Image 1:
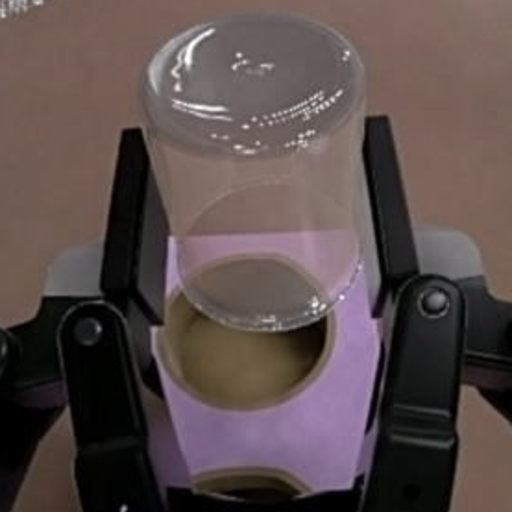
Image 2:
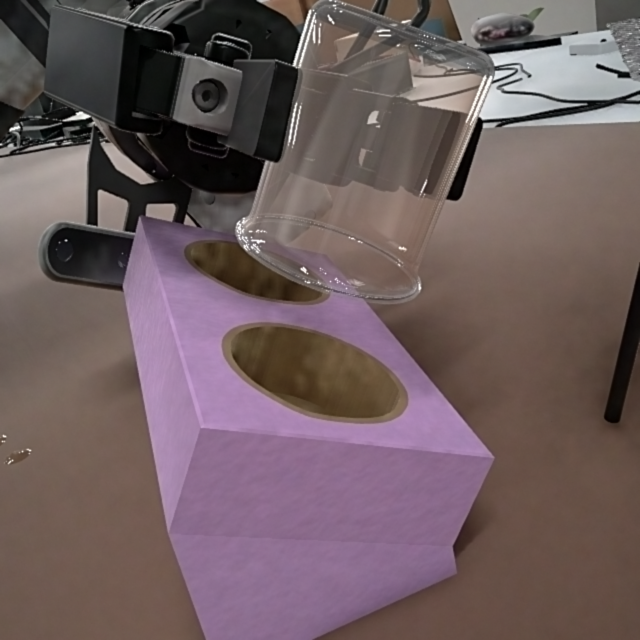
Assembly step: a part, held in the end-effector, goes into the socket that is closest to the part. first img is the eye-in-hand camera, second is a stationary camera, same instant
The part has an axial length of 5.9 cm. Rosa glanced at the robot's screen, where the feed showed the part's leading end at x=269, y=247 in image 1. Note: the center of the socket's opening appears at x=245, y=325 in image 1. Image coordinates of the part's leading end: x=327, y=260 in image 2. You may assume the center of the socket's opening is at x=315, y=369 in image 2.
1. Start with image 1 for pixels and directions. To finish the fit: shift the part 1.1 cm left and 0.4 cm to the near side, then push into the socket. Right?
Yes. It's already straight, so go ahead.
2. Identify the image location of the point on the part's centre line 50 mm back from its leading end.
x=252, y=94
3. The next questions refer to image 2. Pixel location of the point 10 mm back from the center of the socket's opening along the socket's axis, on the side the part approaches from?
x=326, y=338
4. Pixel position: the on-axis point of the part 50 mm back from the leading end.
x=395, y=64
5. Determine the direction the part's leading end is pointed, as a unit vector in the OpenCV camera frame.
[-0.31, 0.87, 0.39]
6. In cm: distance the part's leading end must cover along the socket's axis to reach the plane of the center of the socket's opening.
3.4 cm
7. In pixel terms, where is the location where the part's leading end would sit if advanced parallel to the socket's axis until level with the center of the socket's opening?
x=288, y=374
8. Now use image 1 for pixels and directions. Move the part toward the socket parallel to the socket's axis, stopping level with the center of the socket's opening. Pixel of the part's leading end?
x=278, y=308
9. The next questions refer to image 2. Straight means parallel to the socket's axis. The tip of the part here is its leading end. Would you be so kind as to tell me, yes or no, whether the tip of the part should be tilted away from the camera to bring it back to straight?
No
